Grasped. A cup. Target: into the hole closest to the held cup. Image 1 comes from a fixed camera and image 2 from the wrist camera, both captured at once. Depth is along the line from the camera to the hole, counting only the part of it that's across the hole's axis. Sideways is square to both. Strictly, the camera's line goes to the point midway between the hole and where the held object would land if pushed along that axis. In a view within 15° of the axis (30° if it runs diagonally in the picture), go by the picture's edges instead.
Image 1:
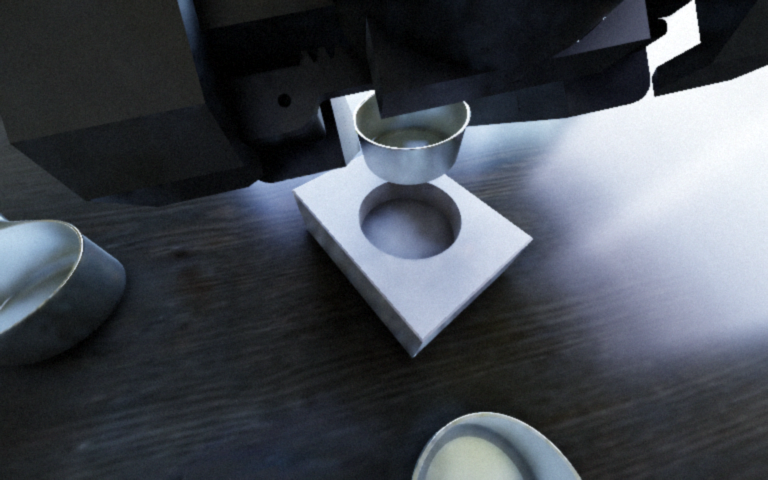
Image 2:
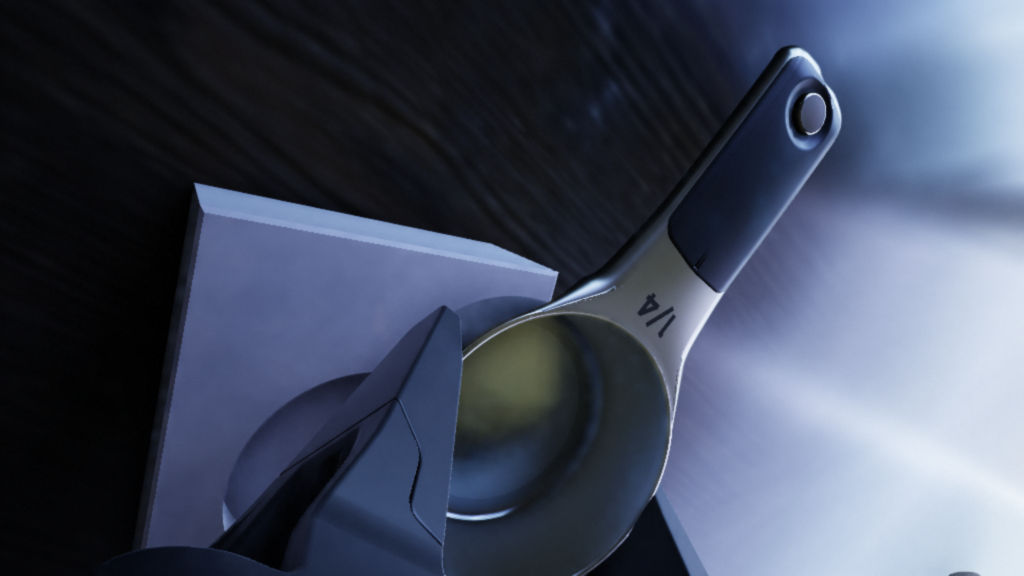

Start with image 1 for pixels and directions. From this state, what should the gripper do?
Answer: Swing the cup's rear end 5.8 degrees right, pivoting on its leading end. Shift the cup 5 mm right and 35 mm to the near side. Then push it straight in.
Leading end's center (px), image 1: (410, 153)
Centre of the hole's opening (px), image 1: (409, 214)
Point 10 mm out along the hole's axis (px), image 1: (411, 202)
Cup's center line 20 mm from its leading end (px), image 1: (410, 122)
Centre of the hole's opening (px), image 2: (358, 486)
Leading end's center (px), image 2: (496, 409)
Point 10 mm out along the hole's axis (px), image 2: (370, 510)
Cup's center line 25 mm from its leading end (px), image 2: (549, 458)
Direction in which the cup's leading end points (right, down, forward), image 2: [-0.43, -0.19, 0.88]
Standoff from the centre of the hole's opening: 14 mm
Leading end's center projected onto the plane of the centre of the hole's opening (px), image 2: (470, 385)
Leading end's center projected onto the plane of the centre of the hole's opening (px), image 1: (407, 172)
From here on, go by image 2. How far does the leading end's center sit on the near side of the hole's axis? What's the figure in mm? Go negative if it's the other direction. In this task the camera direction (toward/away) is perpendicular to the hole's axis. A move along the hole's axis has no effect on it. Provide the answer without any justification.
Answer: +3
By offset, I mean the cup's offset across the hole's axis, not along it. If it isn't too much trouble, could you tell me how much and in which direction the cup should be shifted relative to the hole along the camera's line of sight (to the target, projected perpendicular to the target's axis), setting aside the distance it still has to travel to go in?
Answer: 3 mm away from the camera
